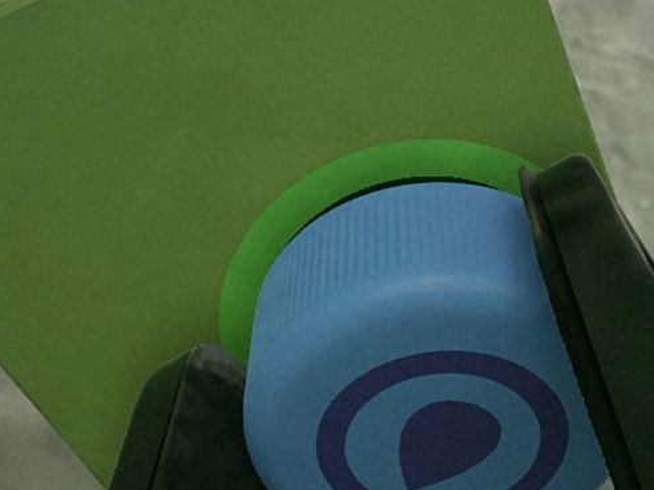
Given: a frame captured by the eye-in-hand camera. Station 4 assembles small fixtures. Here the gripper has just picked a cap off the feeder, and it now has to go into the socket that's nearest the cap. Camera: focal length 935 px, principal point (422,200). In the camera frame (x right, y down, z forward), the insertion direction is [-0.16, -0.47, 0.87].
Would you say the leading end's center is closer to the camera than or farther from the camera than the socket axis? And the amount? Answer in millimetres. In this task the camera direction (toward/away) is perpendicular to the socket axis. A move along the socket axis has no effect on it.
6.4 mm closer
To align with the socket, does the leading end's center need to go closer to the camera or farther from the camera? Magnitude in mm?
6.4 mm farther
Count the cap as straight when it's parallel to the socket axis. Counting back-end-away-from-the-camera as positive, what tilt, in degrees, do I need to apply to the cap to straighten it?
-3 degrees
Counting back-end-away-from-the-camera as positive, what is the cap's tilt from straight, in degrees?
3 degrees
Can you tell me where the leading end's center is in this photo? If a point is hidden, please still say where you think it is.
(432,331)
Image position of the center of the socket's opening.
(419,317)
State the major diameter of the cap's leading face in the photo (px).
353
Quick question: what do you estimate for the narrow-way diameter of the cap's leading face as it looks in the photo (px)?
269
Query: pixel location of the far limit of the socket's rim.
(450,430)
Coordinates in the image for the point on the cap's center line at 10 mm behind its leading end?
(439,409)
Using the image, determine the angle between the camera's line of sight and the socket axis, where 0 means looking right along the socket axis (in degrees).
37
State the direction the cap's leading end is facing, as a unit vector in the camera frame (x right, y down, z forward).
[-0.05, -0.54, 0.84]
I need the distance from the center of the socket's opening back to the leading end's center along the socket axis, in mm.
11.4
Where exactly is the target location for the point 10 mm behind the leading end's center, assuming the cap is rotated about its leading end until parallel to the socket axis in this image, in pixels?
(451,402)
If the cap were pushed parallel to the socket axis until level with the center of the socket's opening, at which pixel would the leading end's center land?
(414,267)
